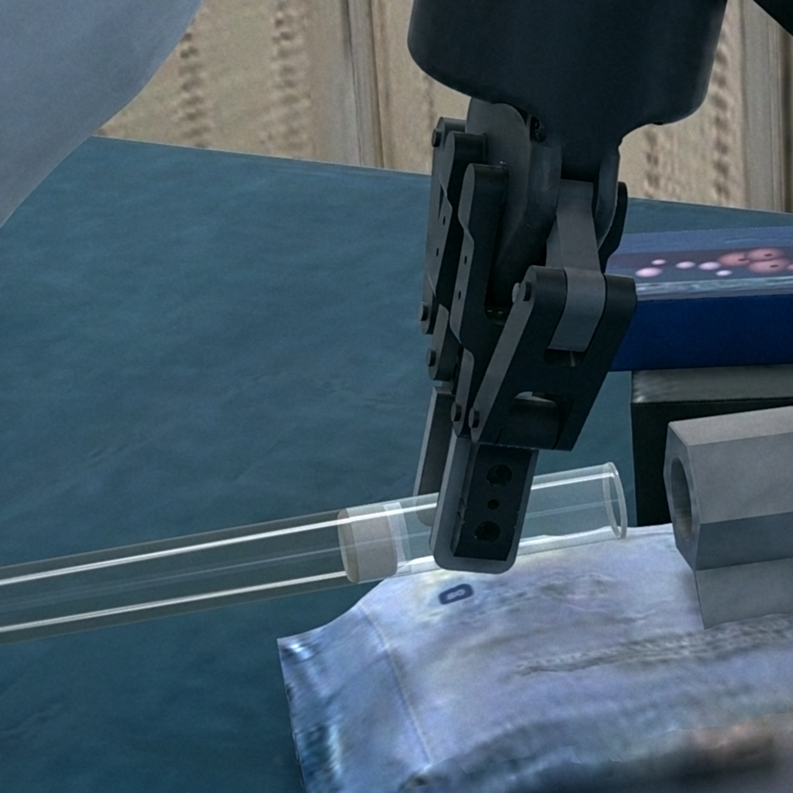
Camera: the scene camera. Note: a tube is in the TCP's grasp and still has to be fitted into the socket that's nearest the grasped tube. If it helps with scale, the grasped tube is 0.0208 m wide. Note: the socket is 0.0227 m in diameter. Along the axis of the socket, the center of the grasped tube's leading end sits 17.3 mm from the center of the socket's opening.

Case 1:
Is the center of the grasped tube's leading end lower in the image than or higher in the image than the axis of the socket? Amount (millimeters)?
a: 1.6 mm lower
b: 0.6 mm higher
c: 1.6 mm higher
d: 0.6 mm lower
c

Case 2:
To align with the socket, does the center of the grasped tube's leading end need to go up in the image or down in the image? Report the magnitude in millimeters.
down, 1.6 mm

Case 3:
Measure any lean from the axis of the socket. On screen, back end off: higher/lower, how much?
Lower, 2.0°

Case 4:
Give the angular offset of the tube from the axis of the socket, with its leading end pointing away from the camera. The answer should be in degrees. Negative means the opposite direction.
0.0

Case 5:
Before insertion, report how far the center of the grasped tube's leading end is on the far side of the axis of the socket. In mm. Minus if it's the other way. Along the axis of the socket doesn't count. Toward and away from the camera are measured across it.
-1.3

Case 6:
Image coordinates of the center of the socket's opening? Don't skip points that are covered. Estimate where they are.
[681, 498]

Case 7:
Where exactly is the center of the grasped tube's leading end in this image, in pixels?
[617, 500]

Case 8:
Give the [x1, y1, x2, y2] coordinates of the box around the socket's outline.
[670, 456, 692, 540]

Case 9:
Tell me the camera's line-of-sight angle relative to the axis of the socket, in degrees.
78.1°

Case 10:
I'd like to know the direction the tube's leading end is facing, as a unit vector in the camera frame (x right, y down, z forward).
[0.98, -0.16, 0.11]

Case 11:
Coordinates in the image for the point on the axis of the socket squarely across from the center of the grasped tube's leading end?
[617, 506]

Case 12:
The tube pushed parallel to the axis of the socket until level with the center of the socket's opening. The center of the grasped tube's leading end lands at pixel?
[681, 492]

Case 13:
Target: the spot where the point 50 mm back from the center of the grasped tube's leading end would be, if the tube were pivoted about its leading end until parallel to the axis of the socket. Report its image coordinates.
[431, 525]
